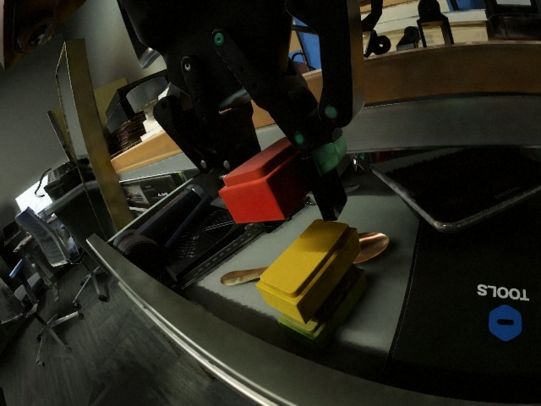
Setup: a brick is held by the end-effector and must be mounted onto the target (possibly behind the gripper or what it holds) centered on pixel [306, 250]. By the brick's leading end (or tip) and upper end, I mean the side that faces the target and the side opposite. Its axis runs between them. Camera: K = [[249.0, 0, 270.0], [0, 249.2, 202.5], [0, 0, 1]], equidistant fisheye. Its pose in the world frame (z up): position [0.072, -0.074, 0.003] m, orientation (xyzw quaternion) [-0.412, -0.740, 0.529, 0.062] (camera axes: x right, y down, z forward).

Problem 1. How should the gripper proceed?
Swing the brick's upper end 5° right and 6° closer to the camera, pivoting on its leading end. Twist it 11° clockwise, as seen from its upper end. Move the brick 3.8 mm left and 9.9 mm closer to the camera. Then guide it straight on.

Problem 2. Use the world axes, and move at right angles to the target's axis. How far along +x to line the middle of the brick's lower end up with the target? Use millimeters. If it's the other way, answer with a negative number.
9.4

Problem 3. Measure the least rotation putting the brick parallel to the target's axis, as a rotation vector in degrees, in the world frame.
[-8, 1, 0]

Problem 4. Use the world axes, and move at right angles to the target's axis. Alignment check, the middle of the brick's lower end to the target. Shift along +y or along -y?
+y

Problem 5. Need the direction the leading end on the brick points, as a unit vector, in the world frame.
[0.01, 0.14, -0.99]

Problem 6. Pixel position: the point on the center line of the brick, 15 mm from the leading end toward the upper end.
(280,164)

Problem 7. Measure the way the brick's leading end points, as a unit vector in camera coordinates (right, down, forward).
[0.42, 0.85, 0.32]

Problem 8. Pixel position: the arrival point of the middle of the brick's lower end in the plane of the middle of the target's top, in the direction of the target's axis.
(309,238)

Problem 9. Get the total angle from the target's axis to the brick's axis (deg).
8
